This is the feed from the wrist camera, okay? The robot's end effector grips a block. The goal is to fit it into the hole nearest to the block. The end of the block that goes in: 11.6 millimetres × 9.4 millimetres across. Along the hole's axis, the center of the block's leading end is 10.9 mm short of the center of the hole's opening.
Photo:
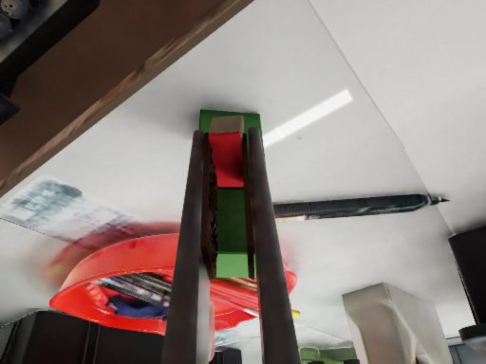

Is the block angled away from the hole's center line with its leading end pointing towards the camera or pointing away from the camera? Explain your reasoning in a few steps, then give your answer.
Leading end at [231, 178]
30 mm back along its center line: [225, 131]
If it were straight, that would be at [242, 130]
The difference has a component of 3.6 px towards the camera
At about 1.93 px/mm, that's 3.6 / 1.93 = 1.9 mm
Its tail end leans asin(1.9 / 30) = 4° that way, so its leading end points away from the camera
Final answer: Away

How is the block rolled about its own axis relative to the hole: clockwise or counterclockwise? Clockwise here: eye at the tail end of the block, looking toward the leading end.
Clockwise

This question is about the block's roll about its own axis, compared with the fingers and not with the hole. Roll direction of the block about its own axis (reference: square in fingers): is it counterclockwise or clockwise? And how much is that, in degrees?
Clockwise, 8°

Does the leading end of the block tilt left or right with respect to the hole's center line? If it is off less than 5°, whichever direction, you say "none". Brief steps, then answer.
Leading end at [231, 178]
30 mm back along its center line: [225, 131]
If it were straight, that would be at [242, 130]
The difference has a component of 16.0 px left
At about 2.73 px/mm, that's 16.0 / 2.73 = 5.9 mm
Its tail end leans asin(5.9 / 30) = 11° that way, so its leading end points right
Final answer: Right

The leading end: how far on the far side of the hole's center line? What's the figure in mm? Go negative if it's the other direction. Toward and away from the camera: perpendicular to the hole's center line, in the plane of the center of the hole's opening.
-8.7

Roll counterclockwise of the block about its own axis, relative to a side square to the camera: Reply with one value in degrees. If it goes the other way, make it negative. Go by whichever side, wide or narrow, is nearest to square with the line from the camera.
-13
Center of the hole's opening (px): [227, 177]
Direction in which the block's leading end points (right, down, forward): [0.05, 0.57, 0.82]
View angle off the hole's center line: 38°
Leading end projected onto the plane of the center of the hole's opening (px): [228, 193]
